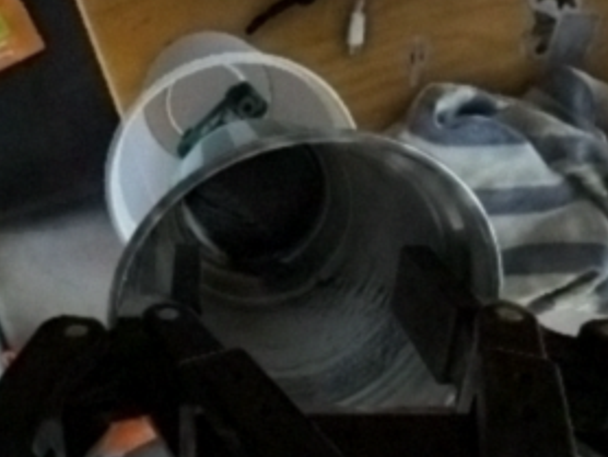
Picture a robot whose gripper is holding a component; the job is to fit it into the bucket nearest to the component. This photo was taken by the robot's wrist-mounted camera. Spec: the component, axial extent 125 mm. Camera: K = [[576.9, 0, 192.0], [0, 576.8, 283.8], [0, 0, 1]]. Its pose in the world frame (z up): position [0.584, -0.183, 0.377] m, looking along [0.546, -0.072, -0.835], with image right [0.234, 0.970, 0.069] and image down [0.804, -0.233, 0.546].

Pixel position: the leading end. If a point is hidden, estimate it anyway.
(249, 192)
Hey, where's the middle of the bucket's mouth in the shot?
(235, 190)
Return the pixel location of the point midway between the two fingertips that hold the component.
(295, 268)
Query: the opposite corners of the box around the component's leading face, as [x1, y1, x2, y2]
[178, 119, 321, 258]
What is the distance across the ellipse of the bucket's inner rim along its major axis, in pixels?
248 px
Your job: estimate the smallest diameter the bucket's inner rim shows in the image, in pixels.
223 px
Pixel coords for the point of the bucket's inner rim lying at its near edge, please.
(193, 71)
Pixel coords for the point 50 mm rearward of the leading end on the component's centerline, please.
(263, 230)
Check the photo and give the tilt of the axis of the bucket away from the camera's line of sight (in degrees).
25°
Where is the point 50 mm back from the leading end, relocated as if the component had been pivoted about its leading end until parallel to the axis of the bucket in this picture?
(270, 248)
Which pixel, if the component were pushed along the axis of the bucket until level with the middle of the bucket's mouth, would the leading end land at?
(248, 188)
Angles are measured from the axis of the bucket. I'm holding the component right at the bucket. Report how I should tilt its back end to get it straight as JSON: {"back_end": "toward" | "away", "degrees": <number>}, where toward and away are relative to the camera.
{"back_end": "away", "degrees": 9}
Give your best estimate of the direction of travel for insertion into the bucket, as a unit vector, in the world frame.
[0.00, 0.00, -1.00]
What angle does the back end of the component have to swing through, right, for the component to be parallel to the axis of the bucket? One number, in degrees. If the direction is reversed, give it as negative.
+1
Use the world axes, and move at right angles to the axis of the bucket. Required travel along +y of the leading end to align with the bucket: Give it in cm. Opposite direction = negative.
-0.59
